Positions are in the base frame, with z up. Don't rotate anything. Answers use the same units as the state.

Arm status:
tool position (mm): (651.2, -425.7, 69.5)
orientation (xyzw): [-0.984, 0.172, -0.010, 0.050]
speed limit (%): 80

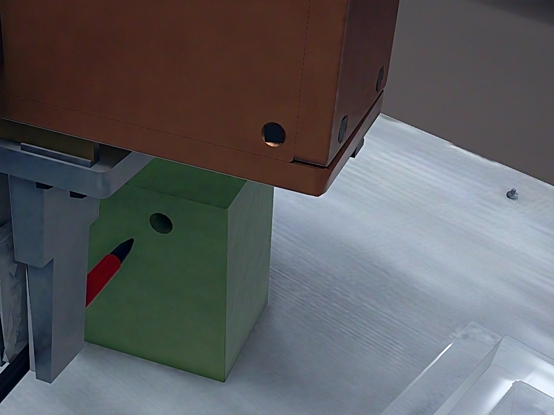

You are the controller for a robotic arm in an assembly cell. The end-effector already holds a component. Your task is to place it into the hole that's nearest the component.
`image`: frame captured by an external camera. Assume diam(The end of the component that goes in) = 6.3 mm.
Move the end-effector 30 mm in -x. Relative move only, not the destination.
(-30.0, 0.0, 0.0)
